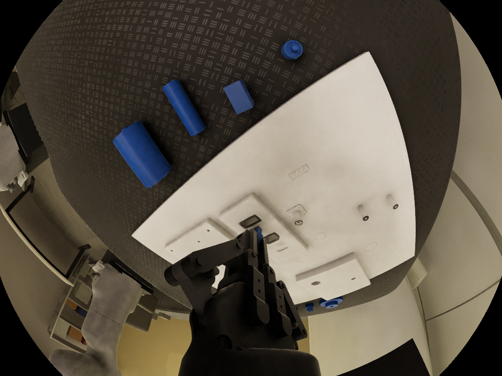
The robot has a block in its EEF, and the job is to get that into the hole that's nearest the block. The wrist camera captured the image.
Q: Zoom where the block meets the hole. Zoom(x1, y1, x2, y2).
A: zoom(200, 170, 300, 270)
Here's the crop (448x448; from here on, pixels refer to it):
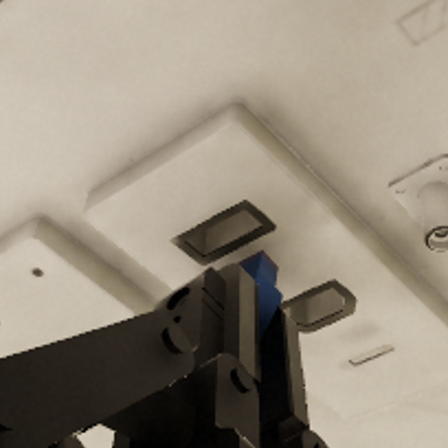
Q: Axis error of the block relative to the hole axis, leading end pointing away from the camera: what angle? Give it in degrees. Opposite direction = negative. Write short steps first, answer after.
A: If it were straight, the block would be seen about 49° from end-on
It's seen about 42° from end-on
Its rear end leans 49 - 42 = 7° closer to the camera, so its leading end points farther from the camera
Answer: 7
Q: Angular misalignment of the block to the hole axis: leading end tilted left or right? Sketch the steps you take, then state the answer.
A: Leading end at (241,273)
10 mm back along its center line: (235,301)
If it were straight, that would be at (238,305)
The difference has a component of 3.6 px left
At about 4.22 px/mm, that's 3.6 / 4.22 = 0.9 mm
Its rear end leans asin(0.9 / 10) = 5° that way, so its leading end points right
Answer: Right
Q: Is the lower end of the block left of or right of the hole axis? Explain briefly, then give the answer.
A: Leading end at (241,273), hole at (223,234)
Gap along the axis ≈ 4.2 mm
Pushed straight in, it lands at (242,261)
Its miss has a component of 20.9 px right
Scale that way ≈ 4.07 px/mm
Offset = 20.9 / 4.07 = 5.1 mm
Answer: Right
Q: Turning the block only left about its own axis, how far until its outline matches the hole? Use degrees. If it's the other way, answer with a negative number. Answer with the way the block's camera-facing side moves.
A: 0
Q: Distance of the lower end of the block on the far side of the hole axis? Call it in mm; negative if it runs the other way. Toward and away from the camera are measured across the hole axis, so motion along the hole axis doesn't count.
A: 9.2
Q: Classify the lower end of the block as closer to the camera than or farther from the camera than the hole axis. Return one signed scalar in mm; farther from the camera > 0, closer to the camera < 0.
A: 9.2
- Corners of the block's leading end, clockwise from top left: (204,280), (262,249), (278,267), (220,296)
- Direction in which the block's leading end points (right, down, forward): [0.14, -0.46, 0.88]
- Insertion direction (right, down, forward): [0.07, -0.59, 0.81]
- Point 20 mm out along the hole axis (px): (217,298)
